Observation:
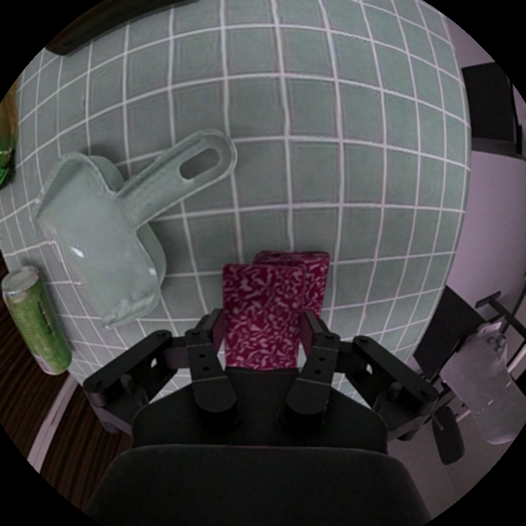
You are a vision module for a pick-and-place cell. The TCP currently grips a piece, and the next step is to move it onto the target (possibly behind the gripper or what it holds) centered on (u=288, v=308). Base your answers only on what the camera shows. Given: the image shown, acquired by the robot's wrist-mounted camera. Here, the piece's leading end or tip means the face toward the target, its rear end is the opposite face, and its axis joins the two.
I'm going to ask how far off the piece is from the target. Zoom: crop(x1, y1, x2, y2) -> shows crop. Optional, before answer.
crop(120, 190, 370, 440)
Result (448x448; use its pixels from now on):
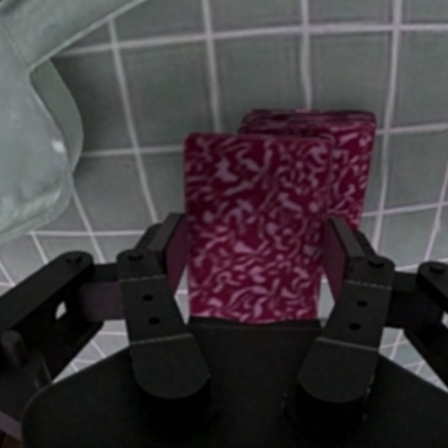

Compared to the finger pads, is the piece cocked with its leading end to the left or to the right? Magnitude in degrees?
Unclear from this view: somewhere between 37° left and 15° right. A closer look or another angle would help.

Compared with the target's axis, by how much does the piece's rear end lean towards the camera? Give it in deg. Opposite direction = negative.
19

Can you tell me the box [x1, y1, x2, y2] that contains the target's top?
[238, 123, 379, 280]

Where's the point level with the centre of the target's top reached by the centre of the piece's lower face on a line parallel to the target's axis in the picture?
(253, 214)

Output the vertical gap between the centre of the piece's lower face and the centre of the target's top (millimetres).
17.9 mm

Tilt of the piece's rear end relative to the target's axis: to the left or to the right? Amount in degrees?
left, 1°

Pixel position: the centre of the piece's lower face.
(256, 241)

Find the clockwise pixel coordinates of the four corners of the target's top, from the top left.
(238, 125), (379, 123), (347, 274), (240, 280)

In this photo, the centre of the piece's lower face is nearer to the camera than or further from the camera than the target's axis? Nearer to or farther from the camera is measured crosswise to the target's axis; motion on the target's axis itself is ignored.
nearer

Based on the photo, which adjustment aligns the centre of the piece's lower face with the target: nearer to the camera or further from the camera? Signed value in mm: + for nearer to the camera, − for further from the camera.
-4.4

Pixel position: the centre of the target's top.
(303, 213)
